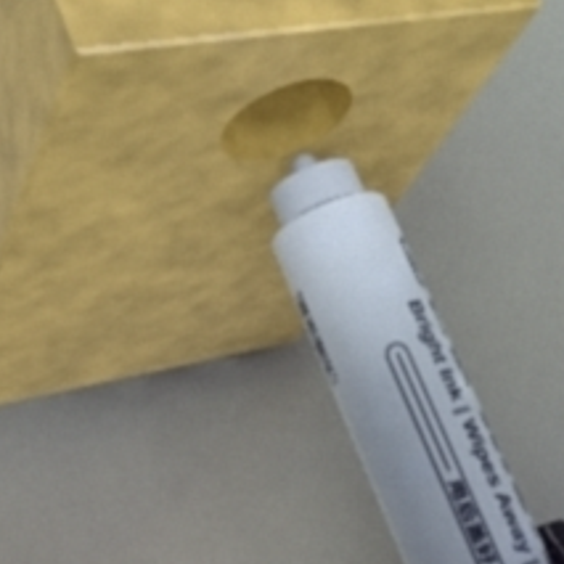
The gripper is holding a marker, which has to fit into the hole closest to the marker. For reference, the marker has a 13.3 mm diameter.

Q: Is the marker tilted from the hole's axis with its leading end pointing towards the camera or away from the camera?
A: towards
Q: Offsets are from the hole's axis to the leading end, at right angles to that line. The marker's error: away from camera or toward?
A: Away from the camera.
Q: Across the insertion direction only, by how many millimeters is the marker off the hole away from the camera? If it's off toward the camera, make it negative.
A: +4.2 mm
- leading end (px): (299, 155)
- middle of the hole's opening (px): (286, 120)
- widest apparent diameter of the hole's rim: 141 px
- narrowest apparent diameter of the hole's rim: 64 px
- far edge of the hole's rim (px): (299, 149)
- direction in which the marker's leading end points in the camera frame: [-0.37, -0.85, 0.37]
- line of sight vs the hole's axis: 63°
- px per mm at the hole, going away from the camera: 4.2
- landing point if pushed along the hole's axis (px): (291, 137)
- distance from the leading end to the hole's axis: 4.2 mm
